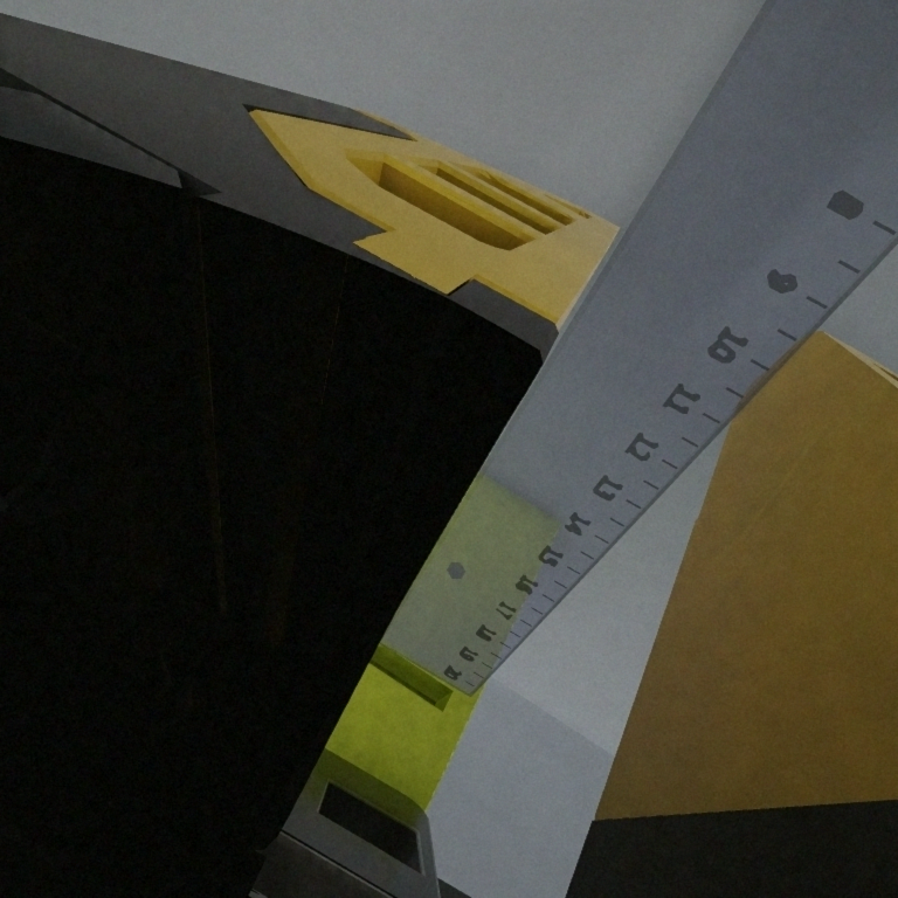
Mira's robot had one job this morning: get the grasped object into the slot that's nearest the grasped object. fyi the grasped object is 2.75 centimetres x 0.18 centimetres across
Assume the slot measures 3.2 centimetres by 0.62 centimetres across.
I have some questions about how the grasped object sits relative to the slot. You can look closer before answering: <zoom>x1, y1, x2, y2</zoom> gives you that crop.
<zoom>250, 350, 690, 790</zoom>
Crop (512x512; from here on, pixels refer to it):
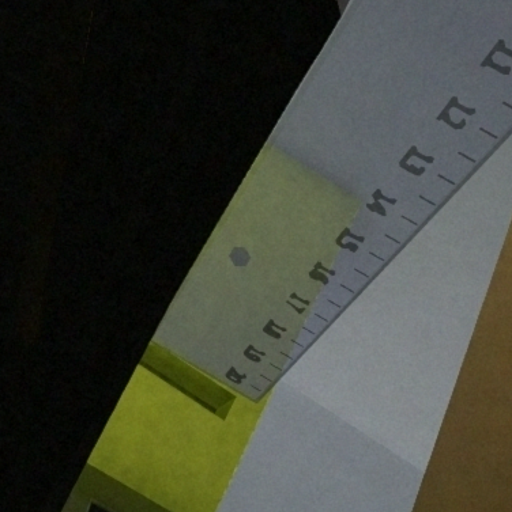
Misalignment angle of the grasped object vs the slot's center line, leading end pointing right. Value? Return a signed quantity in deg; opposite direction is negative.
-7
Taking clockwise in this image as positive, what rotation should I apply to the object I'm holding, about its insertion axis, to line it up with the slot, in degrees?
+3°
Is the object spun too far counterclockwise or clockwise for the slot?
Counterclockwise
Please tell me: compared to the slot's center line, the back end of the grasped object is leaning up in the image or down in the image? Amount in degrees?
14° up
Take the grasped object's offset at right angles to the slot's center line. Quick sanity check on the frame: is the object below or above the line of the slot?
Below
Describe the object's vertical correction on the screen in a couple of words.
Move it up
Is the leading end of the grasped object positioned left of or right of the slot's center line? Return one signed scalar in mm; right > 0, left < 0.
4
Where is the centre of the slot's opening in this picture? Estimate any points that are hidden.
(173, 371)
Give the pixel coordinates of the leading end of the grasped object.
(203, 368)
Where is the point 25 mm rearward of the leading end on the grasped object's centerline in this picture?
(247, 310)
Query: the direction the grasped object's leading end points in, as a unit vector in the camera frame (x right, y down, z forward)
[-0.37, 0.69, 0.62]
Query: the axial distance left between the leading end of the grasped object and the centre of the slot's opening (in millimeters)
16
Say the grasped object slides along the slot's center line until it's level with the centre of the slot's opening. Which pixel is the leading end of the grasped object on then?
(188, 382)
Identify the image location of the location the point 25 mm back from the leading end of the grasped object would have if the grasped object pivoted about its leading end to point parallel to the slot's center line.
(233, 340)
